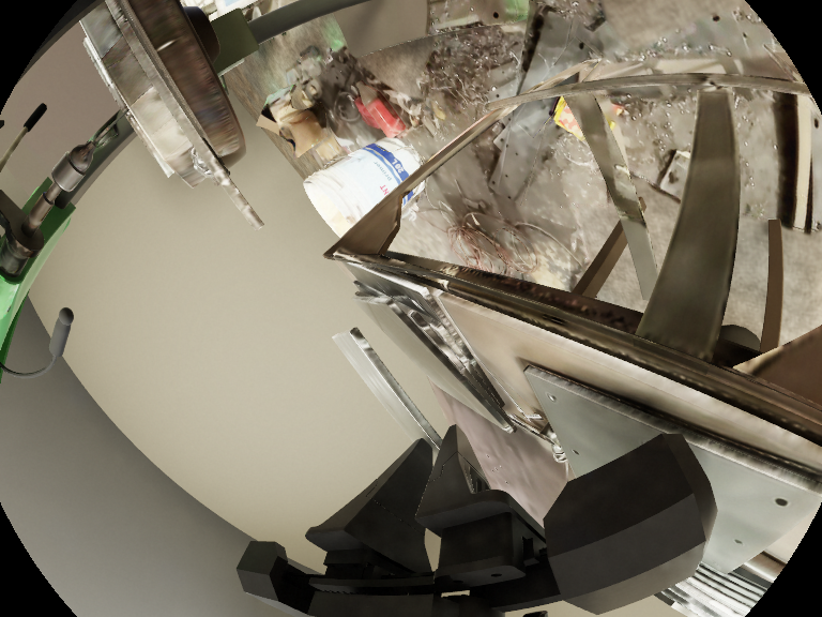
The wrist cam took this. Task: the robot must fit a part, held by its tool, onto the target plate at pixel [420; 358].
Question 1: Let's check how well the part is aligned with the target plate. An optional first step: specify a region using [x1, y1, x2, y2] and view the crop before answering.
[210, 160, 610, 560]
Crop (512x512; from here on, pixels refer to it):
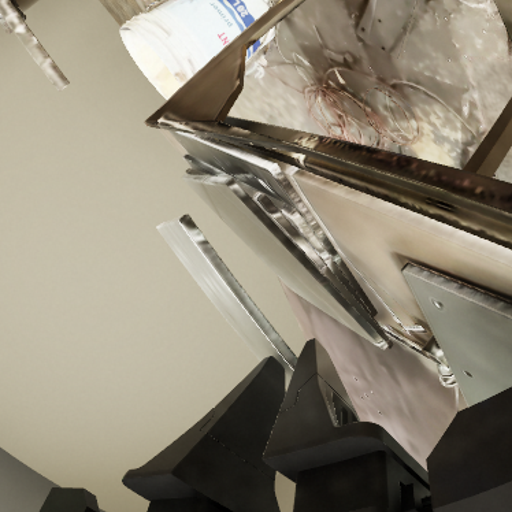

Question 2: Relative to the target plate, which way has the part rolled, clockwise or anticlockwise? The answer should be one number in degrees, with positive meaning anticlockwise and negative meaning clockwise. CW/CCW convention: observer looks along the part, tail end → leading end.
8

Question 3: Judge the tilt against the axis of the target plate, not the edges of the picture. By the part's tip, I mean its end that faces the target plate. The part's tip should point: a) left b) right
a

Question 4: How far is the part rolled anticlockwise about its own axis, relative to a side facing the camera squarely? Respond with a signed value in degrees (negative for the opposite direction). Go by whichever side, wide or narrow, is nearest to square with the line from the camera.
-19

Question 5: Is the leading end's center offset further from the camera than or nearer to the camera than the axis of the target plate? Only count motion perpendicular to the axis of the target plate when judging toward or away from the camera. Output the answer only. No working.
Nearer

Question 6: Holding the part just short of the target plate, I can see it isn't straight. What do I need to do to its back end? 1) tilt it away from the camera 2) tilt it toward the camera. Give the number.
1

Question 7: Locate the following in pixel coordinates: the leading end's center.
[243, 317]

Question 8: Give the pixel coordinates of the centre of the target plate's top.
[269, 254]

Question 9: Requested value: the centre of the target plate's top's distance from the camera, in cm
24.2 cm

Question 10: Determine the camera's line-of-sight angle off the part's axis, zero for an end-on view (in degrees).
84 deg

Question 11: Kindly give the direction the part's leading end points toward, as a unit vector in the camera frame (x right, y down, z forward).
[0.76, -0.57, 0.32]

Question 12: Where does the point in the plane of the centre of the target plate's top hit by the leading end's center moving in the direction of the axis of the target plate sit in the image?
[292, 266]
